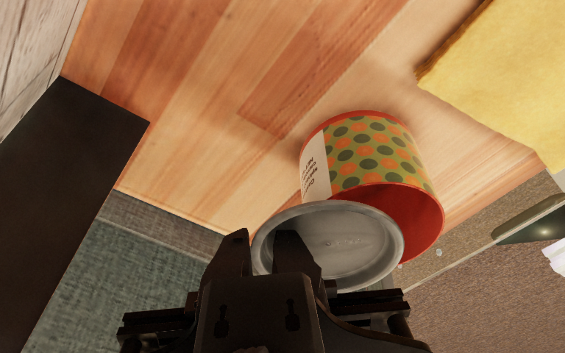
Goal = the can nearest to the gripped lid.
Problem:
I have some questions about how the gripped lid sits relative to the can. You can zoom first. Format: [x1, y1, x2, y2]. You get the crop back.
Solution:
[170, 3, 520, 353]
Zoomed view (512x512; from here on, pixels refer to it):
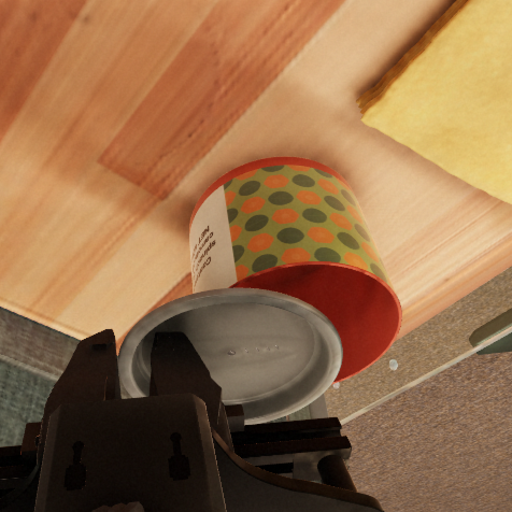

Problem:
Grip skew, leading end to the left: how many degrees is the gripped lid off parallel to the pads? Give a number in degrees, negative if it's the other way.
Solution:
-4

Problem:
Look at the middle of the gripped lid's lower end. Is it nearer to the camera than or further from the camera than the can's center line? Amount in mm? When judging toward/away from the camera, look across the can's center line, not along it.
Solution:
Nearer, 5.0 mm

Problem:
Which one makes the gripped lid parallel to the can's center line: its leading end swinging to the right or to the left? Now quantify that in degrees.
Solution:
0°

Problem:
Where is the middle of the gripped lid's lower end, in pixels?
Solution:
[227, 351]

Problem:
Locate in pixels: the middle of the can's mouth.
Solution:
[297, 335]

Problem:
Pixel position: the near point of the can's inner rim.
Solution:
[290, 266]

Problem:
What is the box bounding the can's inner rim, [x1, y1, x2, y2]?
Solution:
[200, 265, 397, 390]

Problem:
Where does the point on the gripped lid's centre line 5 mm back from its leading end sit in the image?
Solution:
[228, 364]

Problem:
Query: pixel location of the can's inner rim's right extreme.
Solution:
[399, 320]

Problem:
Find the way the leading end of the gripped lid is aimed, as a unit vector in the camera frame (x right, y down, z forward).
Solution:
[0.00, -0.68, 0.73]

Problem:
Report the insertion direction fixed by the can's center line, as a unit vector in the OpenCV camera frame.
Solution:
[-0.01, -0.68, 0.73]

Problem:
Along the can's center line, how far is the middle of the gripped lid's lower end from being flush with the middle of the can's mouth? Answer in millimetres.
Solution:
6.0 mm

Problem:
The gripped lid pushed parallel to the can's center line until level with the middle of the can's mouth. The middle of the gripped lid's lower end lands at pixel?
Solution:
[225, 335]

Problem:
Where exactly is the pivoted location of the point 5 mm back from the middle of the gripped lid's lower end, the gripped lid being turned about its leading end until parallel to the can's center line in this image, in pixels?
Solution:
[229, 364]
